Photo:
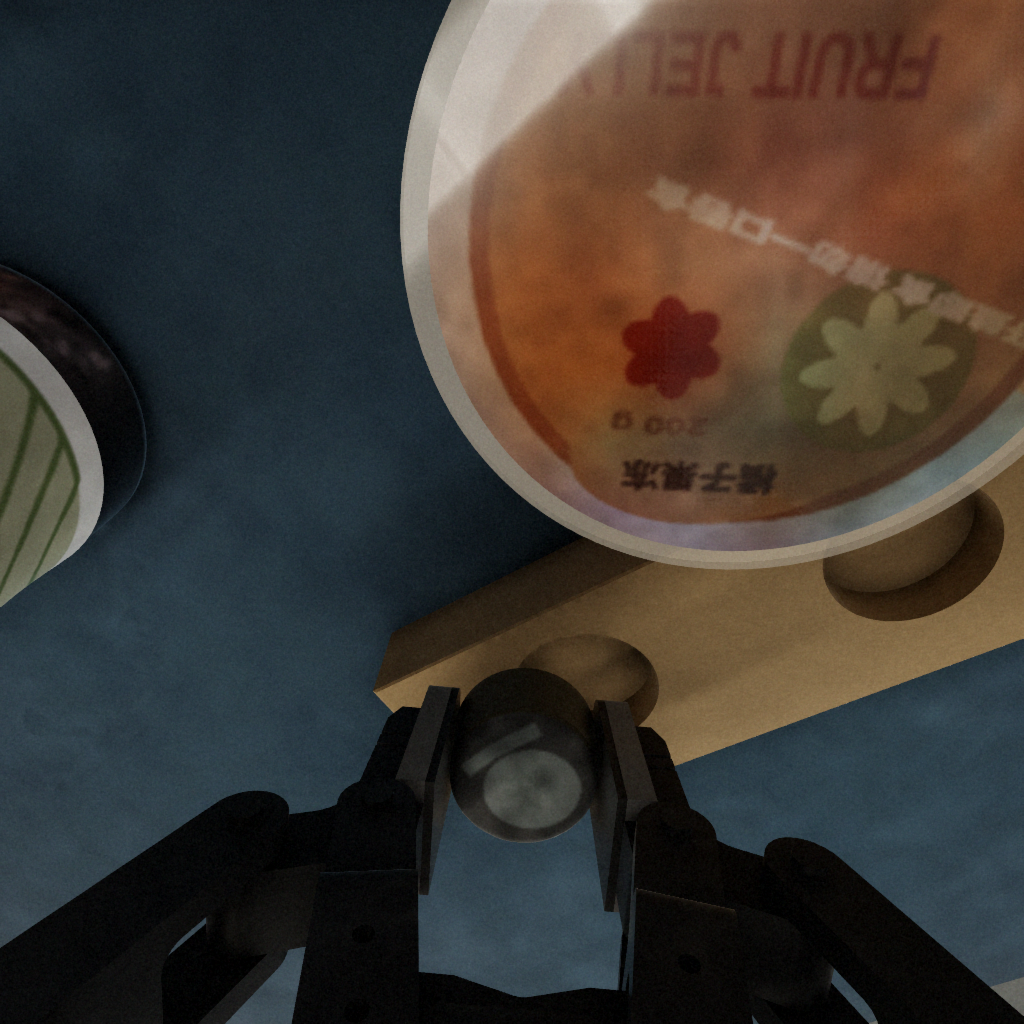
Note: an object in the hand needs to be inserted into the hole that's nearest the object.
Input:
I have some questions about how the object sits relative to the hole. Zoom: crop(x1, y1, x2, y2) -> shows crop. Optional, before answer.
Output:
crop(280, 450, 740, 910)
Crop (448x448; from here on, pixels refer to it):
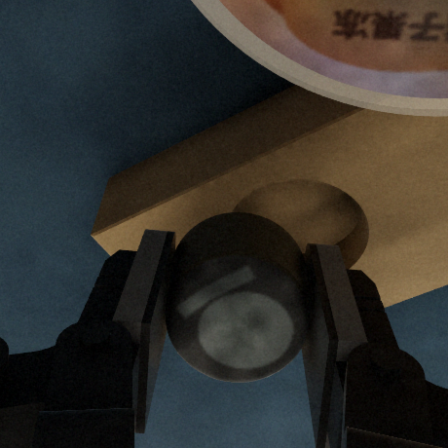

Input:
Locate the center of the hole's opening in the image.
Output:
[297, 234]

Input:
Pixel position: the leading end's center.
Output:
[238, 274]

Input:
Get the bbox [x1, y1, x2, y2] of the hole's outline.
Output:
[226, 178, 368, 284]

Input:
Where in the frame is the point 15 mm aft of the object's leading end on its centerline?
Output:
[236, 313]

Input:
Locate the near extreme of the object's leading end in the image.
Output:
[237, 211]

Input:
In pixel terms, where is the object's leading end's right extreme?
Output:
[306, 275]

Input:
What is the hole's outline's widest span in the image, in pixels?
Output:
142 px

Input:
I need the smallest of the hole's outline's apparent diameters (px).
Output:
106 px

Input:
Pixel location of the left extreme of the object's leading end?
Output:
[170, 274]

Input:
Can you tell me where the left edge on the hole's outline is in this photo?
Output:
[226, 233]

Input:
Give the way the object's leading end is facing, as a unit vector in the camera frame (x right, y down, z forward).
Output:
[0.04, -0.21, 0.98]

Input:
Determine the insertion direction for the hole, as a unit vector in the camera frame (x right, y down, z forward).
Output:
[0.06, -0.48, 0.87]

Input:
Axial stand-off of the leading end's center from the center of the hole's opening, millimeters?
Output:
14.5 mm

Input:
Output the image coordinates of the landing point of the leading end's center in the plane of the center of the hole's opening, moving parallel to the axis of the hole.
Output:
[240, 229]

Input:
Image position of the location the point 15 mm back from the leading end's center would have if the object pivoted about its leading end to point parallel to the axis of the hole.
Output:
[235, 330]

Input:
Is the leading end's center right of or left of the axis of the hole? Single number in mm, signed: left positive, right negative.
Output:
13.9

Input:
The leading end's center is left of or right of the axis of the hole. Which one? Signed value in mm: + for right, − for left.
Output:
-13.9

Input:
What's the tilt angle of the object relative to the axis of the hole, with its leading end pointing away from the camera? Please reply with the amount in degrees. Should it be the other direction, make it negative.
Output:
17

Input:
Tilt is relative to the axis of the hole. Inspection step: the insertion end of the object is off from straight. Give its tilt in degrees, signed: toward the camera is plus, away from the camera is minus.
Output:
-17°

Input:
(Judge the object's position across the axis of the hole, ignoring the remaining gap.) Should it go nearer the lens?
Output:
No

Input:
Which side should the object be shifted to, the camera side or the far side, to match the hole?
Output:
The far side, 1.5 mm.
